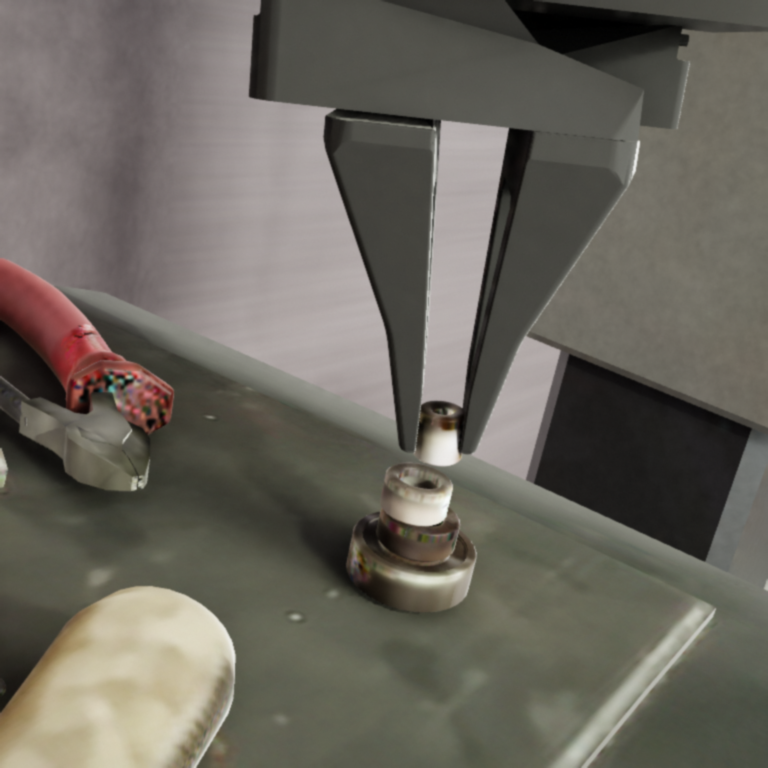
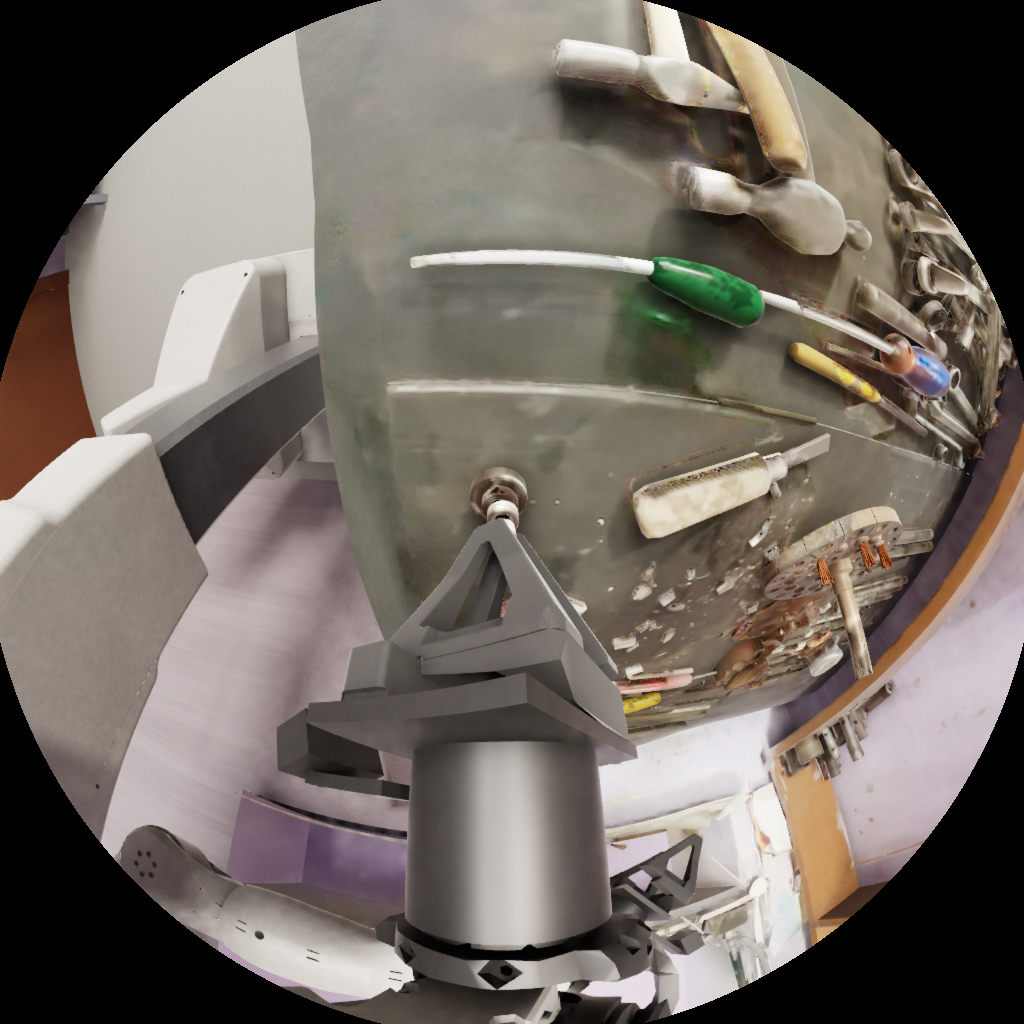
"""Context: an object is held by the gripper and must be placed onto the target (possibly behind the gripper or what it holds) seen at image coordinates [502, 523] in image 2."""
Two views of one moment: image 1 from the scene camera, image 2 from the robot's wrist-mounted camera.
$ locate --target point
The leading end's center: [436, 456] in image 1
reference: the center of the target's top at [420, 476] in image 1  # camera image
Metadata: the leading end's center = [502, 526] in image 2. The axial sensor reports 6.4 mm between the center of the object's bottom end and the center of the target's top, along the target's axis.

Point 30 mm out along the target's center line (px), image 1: [447, 357]
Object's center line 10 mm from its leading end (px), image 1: [442, 416]
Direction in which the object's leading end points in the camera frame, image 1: [-0.10, 0.92, 0.37]
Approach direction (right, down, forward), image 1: [-0.19, 0.91, 0.36]
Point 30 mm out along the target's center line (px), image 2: [503, 566]
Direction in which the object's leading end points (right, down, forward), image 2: [-0.08, -0.64, 0.76]
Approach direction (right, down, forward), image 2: [-0.03, -0.59, 0.81]
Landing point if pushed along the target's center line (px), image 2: [502, 518]
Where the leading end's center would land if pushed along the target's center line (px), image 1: [430, 481]
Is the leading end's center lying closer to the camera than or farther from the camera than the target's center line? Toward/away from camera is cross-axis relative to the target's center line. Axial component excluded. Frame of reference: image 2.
Closer
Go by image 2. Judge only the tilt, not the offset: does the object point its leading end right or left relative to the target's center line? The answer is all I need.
Left
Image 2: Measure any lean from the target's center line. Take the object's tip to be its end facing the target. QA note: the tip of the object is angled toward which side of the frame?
Left
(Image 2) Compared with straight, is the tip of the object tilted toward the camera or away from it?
The tip is tilted 3.8° toward the camera.
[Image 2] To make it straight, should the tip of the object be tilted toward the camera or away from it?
The tip should be tilted 3.8° away from the camera.
